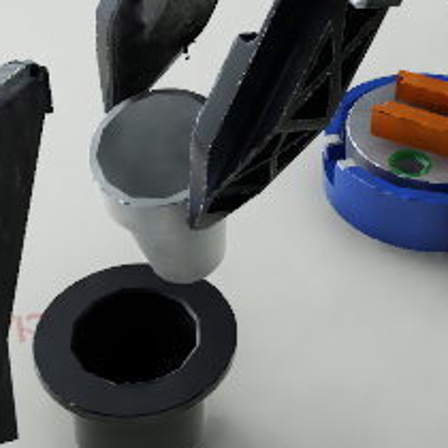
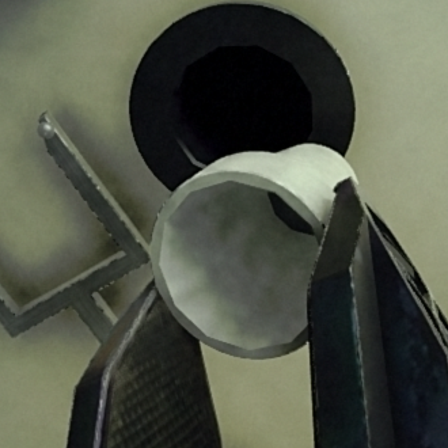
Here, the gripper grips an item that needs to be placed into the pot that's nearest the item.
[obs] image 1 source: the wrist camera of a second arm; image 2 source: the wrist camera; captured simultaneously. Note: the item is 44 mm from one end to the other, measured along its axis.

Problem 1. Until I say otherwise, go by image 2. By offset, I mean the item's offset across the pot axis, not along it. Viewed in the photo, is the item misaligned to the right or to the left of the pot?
Right

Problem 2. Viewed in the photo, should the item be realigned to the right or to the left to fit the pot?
Left

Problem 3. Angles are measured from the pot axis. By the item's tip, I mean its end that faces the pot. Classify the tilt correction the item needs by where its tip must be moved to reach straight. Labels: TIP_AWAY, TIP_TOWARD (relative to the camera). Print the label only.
TIP_TOWARD

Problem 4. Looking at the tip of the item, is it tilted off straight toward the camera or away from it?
Away

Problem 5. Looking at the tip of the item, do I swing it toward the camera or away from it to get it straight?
Toward

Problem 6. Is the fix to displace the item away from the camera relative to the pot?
No

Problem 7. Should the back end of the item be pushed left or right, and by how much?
Right, 17.2°
